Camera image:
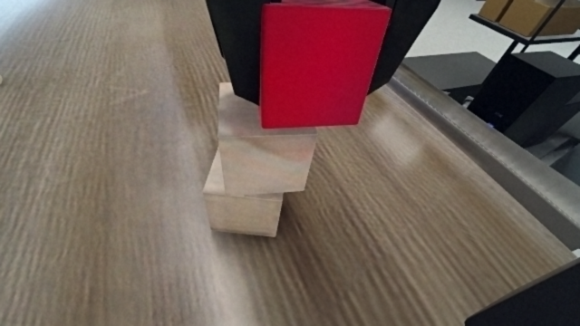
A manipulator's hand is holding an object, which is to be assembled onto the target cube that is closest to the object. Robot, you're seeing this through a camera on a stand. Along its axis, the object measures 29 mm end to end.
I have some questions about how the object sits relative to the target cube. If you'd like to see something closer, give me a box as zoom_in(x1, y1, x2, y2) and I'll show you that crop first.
zoom_in(200, 0, 480, 280)
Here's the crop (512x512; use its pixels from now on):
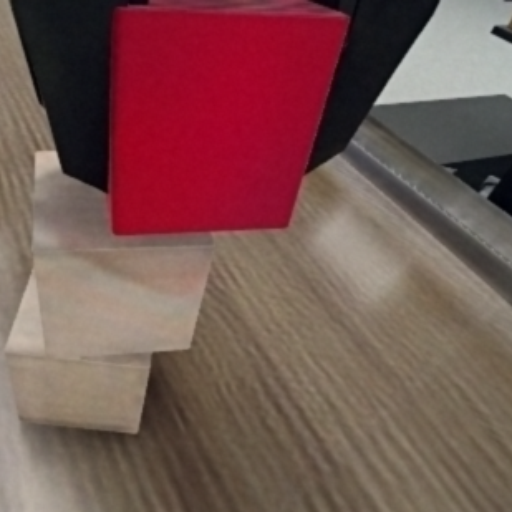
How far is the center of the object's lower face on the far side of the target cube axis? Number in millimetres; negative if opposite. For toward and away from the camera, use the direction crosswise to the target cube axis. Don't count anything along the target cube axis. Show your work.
Lower end at [184, 187], target cube at [118, 192]
Gap along the axis ≈ 2.9 mm
Pushed straight on, it lands at [182, 201]
Its miss has a component of 0.3 px toward the camera
Scale that way ≈ 3.28 px/mm
Offset = 0.3 / 3.28 = 0.1 mm
Final answer: -0.1
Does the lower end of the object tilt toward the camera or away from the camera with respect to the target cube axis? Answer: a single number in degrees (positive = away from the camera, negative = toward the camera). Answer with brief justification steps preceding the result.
Lower end at [184, 187]
20 mm back along its center line: [197, 65]
If it were straight, that would be at [205, 71]
The difference has a component of 6.3 px away from the camera
At about 2.73 px/mm, that's 6.3 / 2.73 = 2.3 mm
Its top leans asin(2.3 / 20) = 7° that way, so its lower end points toward the camera
Final answer: -7
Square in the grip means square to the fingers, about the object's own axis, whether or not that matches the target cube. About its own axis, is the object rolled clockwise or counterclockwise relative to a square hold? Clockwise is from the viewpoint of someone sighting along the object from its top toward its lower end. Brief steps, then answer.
Across its lower end, its midline runs from [104, 190] to [260, 185]
Square in the fingers, that would run from [105, 195] to [256, 180]
So it's rolled about 7° clockwise
Final answer: clockwise
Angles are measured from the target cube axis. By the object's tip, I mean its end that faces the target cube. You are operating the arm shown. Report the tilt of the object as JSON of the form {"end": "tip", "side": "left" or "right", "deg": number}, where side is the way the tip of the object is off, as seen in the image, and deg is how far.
{"end": "tip", "side": "right", "deg": 3}
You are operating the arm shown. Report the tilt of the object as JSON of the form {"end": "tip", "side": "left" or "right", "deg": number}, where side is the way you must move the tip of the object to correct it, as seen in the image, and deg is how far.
{"end": "tip", "side": "left", "deg": 3}
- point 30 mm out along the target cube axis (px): [128, 3]
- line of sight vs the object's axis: 63°
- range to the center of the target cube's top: 8.6 cm
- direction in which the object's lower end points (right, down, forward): [-0.07, 0.75, 0.66]
